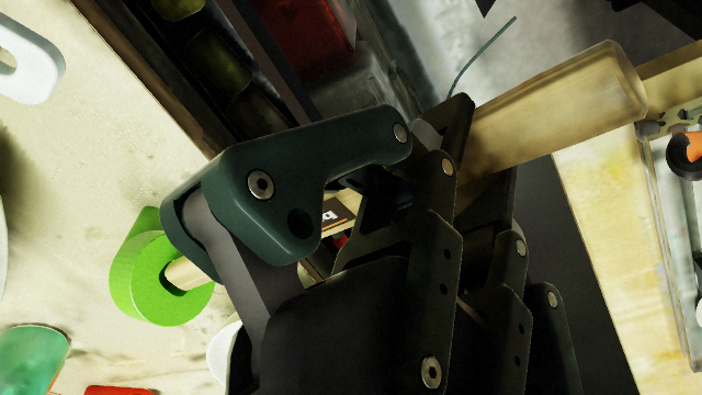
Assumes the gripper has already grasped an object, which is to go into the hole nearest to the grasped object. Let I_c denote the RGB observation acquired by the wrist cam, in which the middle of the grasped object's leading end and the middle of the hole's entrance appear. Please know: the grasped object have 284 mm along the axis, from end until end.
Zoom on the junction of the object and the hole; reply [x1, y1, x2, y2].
[130, 230, 240, 340]
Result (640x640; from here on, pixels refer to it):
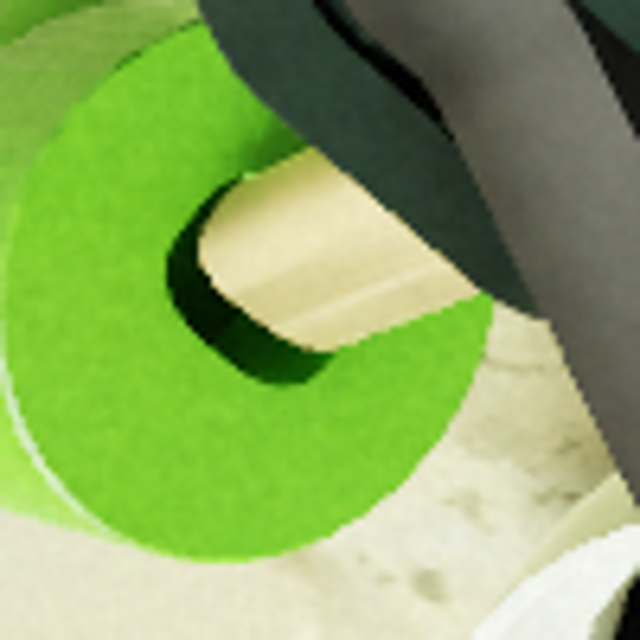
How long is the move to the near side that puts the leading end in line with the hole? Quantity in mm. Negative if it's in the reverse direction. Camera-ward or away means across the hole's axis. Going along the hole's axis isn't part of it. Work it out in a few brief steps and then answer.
Leading end at (293, 264), hole at (269, 282)
Gap along the axis ≈ 5.5 mm
Pushed straight in, it lands at (267, 260)
Its miss has a component of 6.9 px to the near side
Scale that way ≈ 7.7 px/mm
Offset = 6.9 / 7.7 = 0.9 mm
Final answer: -0.9
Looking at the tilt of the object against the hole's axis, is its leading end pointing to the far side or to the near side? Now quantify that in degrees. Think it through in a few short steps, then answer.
Leading end at (293, 264)
20 mm back along its center line: (371, 229)
If it were straight, that would be at (392, 278)
The difference has a component of 26.0 px to the near side
At about 7.85 px/mm, that's 26.0 / 7.85 = 3.3 mm
Its back end leans asin(3.3 / 20) = 9° that way, so its leading end points to the far side
Final answer: Far side, 9 deg
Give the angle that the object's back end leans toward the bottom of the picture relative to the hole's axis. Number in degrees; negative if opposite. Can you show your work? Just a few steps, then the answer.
Leading end at (293, 264)
20 mm back along its center line: (371, 229)
If it were straight, that would be at (392, 278)
The difference has a component of 45.5 px toward the top of the picture
At about 9.26 px/mm, that's 45.5 / 9.26 = 4.9 mm
Its back end leans asin(4.9 / 20) = 14° that way, so its leading end points toward the bottom of the picture
Final answer: -14
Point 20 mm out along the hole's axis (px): (366, 297)
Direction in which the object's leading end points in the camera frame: [-0.67, 0.30, 0.68]
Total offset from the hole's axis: 2.6 mm
